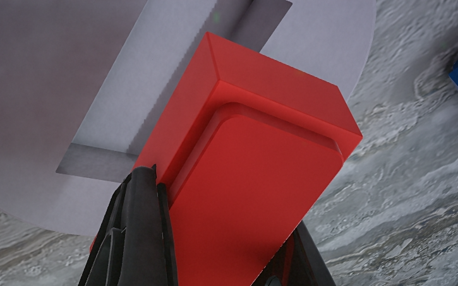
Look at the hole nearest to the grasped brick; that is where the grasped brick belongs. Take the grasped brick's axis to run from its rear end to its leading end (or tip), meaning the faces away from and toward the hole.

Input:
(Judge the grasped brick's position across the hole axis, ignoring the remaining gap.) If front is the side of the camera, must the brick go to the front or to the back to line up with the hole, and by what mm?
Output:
To the back, 1.7 mm.

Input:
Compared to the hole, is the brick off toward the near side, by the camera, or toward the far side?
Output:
Toward the near side, 1.7 mm.

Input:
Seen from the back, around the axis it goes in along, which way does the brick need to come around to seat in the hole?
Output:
Clockwise

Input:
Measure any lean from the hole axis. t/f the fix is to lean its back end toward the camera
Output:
false

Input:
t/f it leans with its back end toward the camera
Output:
true

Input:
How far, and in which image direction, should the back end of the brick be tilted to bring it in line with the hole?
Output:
9° to the right

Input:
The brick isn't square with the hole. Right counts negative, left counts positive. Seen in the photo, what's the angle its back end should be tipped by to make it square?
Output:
-9°
